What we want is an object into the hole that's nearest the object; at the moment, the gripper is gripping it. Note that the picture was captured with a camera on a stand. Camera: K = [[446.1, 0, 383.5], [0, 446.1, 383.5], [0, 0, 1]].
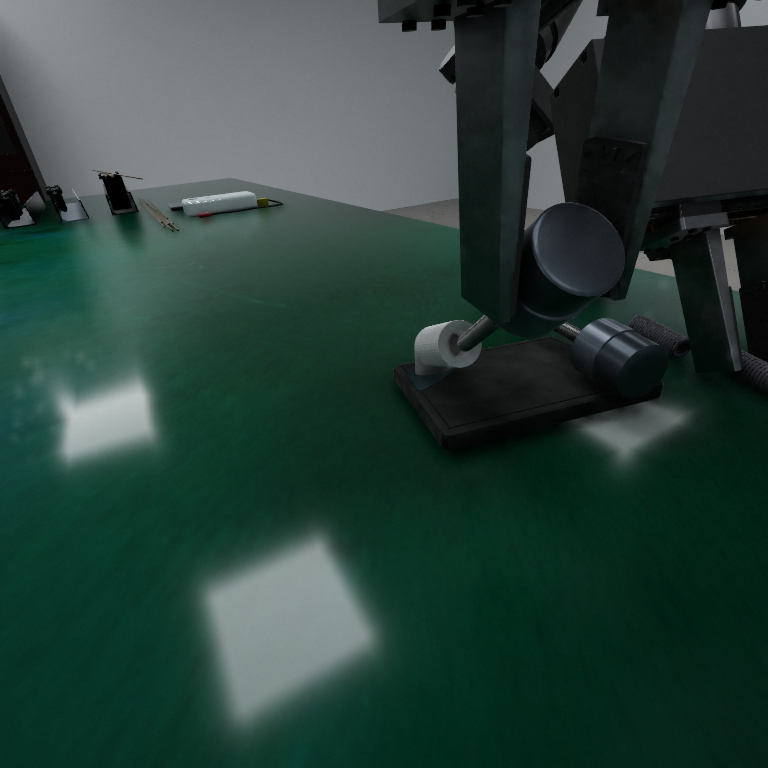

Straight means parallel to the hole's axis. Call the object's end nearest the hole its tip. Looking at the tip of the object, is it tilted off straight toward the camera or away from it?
Away
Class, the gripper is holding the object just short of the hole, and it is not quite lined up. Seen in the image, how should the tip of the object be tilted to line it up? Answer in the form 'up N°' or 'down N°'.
up 14.9°
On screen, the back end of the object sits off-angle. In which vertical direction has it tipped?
Up
